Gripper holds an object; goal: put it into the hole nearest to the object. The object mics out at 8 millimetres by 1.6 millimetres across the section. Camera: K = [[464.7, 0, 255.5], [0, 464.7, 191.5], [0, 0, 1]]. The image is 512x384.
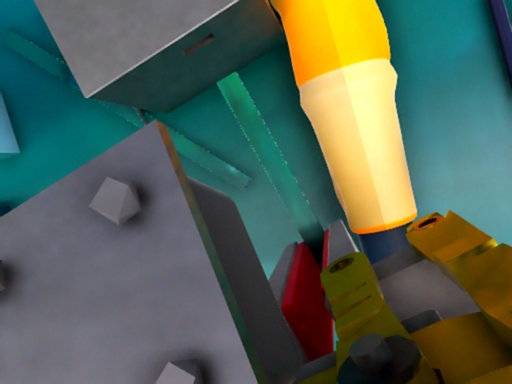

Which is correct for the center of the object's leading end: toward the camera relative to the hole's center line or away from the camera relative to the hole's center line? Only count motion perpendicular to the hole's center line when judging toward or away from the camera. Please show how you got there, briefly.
Leading end at [226, 77], hole at [198, 45]
Gap along the axis ≈ 15.7 mm
Pushed straight in, it lands at [206, 38]
Its miss has a component of 2.1 px toward the camera
Scale that way ≈ 0.98 px/mm
Offset = 2.1 / 0.98 = 2.1 mm
Answer: Toward
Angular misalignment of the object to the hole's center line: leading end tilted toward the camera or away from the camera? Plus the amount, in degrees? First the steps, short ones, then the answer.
If it were straight, the object would be seen about 75° from end-on
It's seen about 75° from end-on
Its tail end leans 75 - 75 = 0°
Answer: 0 degrees
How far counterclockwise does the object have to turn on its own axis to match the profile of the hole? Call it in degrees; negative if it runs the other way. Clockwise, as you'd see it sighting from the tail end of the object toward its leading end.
4
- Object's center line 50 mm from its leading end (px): [293, 199]
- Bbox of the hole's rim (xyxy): [180, 33, 217, 56]
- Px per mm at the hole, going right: 2.7
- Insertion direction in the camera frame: [-0.47, -0.88, 0.02]
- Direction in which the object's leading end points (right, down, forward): [-0.48, -0.88, 0.02]
